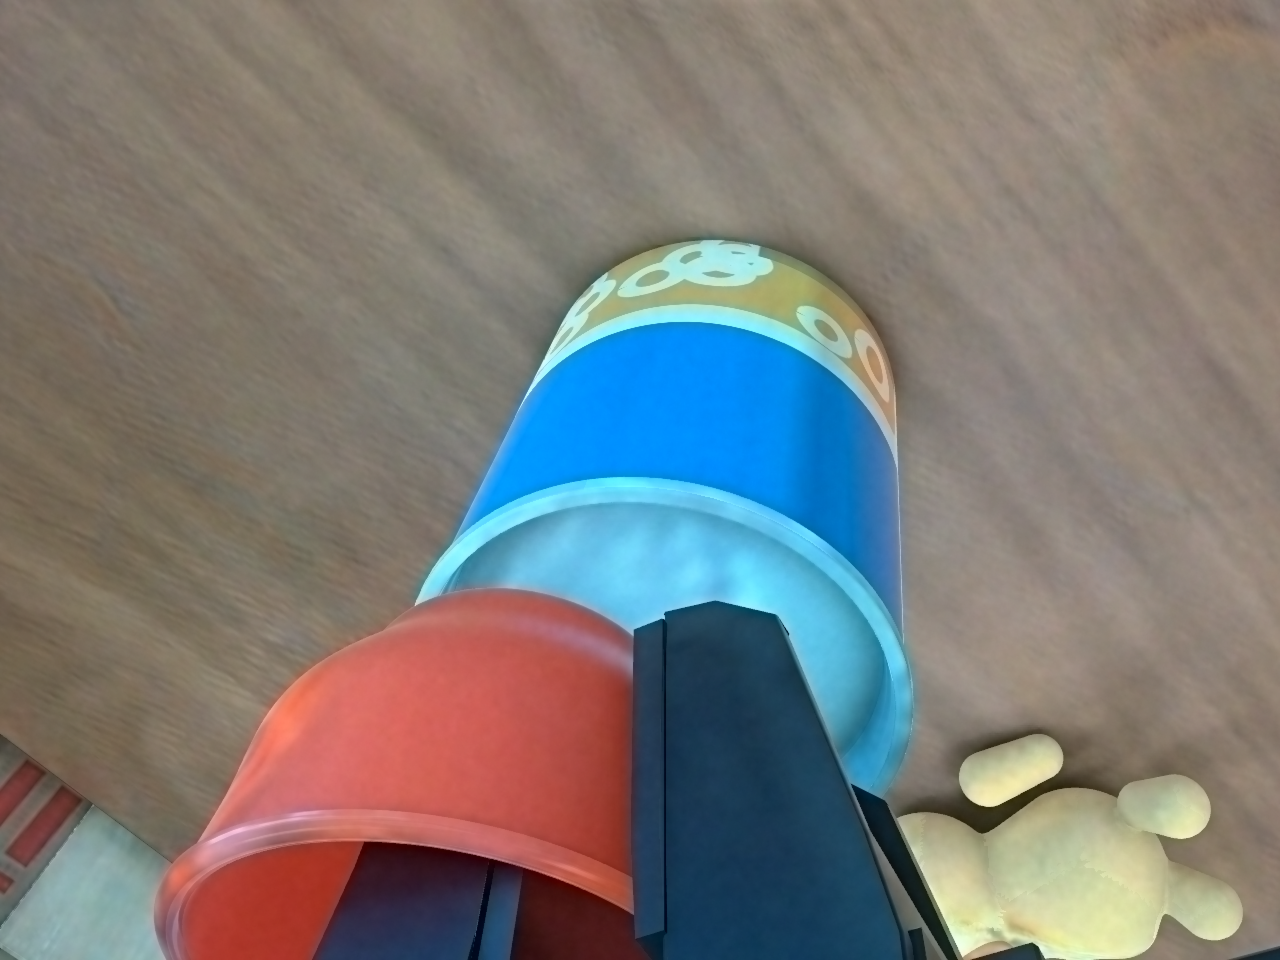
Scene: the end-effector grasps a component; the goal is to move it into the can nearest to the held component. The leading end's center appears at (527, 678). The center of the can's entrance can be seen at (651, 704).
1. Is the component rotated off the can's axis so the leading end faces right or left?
left
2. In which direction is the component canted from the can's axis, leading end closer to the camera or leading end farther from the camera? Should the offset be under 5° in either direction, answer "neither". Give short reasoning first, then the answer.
If it were straight, the component would be seen about 44° from end-on
It's seen about 52° from end-on
Its tail end leans 52 - 44 = 8° farther from the camera, so its leading end points closer to the camera
So: closer
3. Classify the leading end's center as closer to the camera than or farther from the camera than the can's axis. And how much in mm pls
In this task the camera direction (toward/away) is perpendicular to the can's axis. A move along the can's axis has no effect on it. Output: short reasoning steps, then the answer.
Leading end at (527, 678), can at (651, 704)
Gap along the axis ≈ 26.5 mm
Pushed straight in, it lands at (580, 526)
Its miss has a component of 151.9 px closer to the camera
Scale that way ≈ 6.45 px/mm
Offset = 151.9 / 6.45 = 23.6 mm
So: 23.6 mm closer
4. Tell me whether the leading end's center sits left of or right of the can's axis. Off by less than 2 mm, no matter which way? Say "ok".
left
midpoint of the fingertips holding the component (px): (666, 730)
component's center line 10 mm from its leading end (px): (505, 764)
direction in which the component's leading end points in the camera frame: [0.13, -0.66, 0.74]
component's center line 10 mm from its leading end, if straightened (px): (501, 752)
